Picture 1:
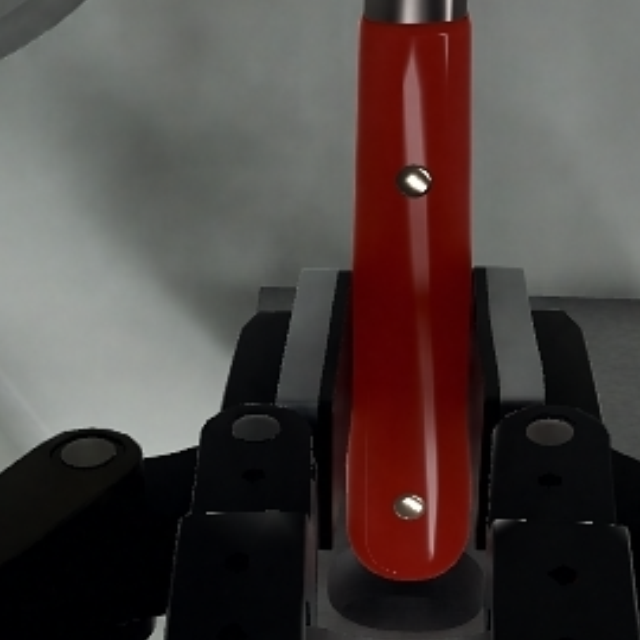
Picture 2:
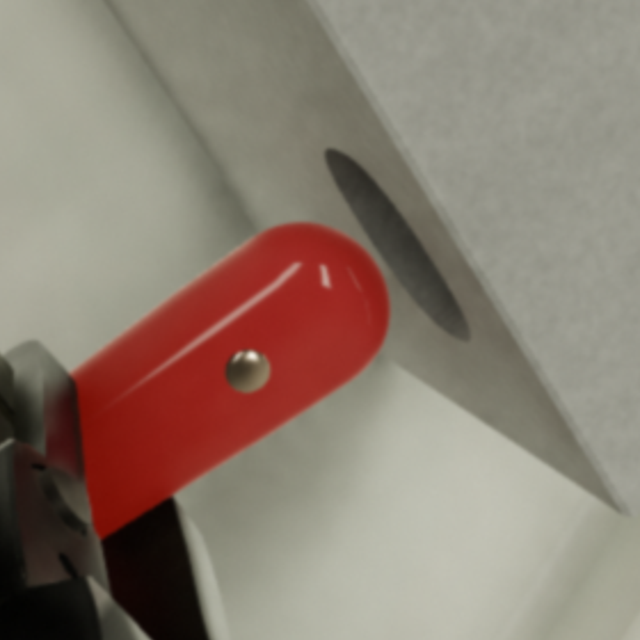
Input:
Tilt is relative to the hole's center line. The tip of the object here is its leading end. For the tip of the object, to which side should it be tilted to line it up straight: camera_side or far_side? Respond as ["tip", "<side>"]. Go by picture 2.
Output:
["tip", "far_side"]
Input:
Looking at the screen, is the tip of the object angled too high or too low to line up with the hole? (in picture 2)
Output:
Too low
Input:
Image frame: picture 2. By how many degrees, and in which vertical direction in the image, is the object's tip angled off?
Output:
2° down
